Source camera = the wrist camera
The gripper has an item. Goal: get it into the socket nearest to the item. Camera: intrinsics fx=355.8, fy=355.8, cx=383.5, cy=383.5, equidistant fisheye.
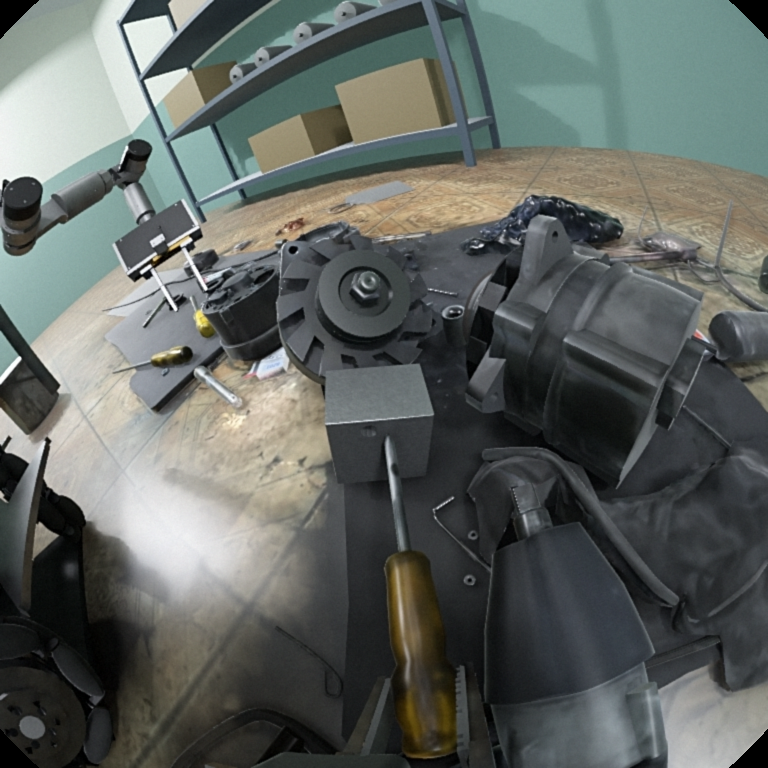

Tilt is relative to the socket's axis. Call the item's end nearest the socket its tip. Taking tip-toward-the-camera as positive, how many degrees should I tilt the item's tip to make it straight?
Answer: 5 degrees
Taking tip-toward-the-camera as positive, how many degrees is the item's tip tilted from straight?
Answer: -5 degrees
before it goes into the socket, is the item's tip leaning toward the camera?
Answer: no
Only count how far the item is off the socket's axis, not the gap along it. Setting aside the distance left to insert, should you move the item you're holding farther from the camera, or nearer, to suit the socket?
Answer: Nearer
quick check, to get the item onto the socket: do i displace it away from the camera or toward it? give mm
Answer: toward the camera, 2.4 mm
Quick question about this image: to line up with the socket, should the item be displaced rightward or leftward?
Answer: It should be displaced leftward.
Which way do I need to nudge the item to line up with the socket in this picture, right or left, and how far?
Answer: Left, 11.6 mm
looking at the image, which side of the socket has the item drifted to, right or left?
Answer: right
